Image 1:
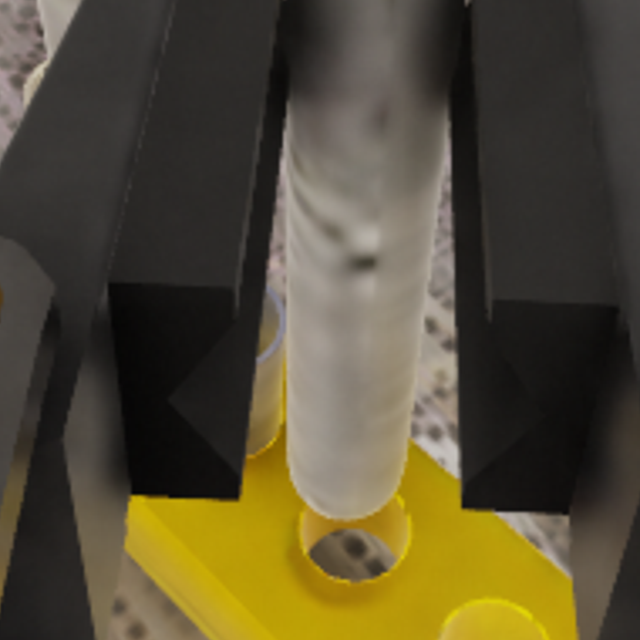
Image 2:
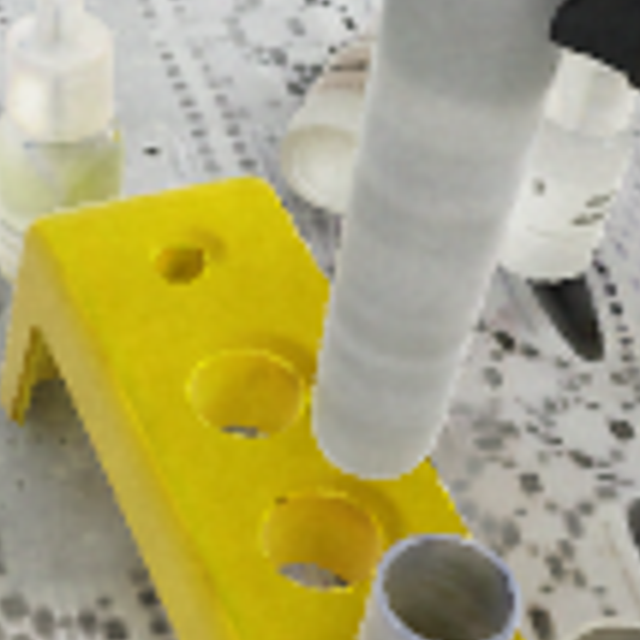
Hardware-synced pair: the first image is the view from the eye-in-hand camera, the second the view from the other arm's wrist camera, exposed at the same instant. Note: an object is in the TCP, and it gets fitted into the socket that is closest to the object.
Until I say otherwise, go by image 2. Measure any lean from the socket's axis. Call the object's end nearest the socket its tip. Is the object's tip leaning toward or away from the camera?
It's leaning away from the camera.

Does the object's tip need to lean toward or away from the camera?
It needs to lean toward the camera.

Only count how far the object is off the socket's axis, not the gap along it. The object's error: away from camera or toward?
Away from the camera.

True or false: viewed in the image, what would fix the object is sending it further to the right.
False

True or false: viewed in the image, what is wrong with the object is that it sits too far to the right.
True
